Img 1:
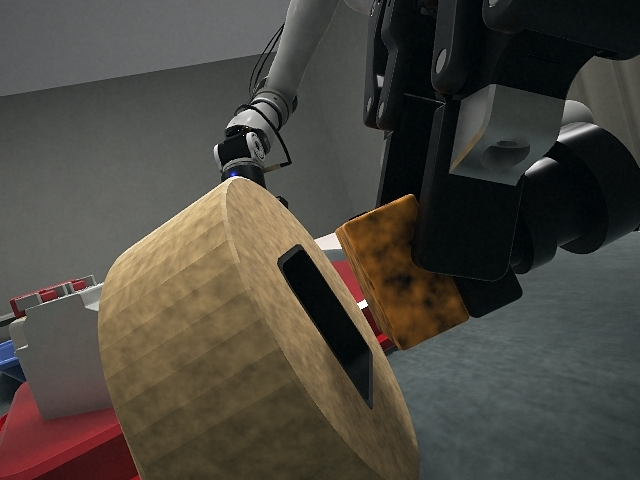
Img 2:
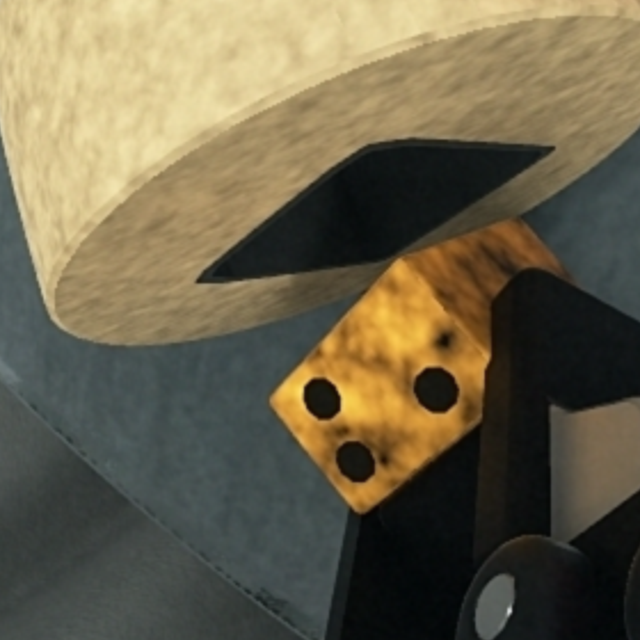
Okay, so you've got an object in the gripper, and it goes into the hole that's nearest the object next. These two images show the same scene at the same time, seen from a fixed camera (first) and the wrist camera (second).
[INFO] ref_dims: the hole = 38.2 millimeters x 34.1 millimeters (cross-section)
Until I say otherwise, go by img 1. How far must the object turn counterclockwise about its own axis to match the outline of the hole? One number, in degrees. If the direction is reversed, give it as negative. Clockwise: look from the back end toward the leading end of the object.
3

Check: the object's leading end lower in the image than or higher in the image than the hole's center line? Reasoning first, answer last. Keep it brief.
Leading end at (363,284), hole at (331,314)
Gap along the axis ≈ 12.1 mm
Pushed straight in, it lands at (325,307)
Its miss has a component of 8.8 px toward the top of the picture
Scale that way ≈ 3.74 px/mm
Offset = 8.8 / 3.74 = 2.4 mm
So: higher

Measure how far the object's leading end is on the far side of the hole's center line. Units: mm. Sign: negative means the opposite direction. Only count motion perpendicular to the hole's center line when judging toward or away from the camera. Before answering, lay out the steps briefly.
Img 1: leading end at (363,284), hole at (331,314)
Img 2: leading end at (398,301), hole at (379,213)
Let g be the gap along the axis, d the offset away from img 1's camera, and s the offset downward in img 1
s ≈ -2.3 mm
In img 1 it looks 11.5 mm out along the axis: 0.97 g + 0.24 d = 11.5
In img 2 it looks -2.3 mm across the axis (right is positive): 0.9 d + 0.44 s = -2.3
Solving: g = 12.2 mm, d = -1.4 mm
So: -1.4

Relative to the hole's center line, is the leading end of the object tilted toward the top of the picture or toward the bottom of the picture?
up

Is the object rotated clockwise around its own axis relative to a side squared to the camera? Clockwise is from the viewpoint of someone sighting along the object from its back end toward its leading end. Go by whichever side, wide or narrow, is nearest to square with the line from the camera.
no

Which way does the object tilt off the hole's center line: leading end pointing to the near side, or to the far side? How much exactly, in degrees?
near side, 15°
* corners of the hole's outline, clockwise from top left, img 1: (278,267), (302,246), (369,349), (368,403)
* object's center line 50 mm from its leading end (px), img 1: (530,207)
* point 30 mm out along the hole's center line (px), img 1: (427,256)
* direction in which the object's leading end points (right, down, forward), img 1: [-0.91, 0.41, -0.06]
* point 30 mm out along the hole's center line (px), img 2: (472,422)
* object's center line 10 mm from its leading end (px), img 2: (448,361)
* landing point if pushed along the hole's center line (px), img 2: (362,218)
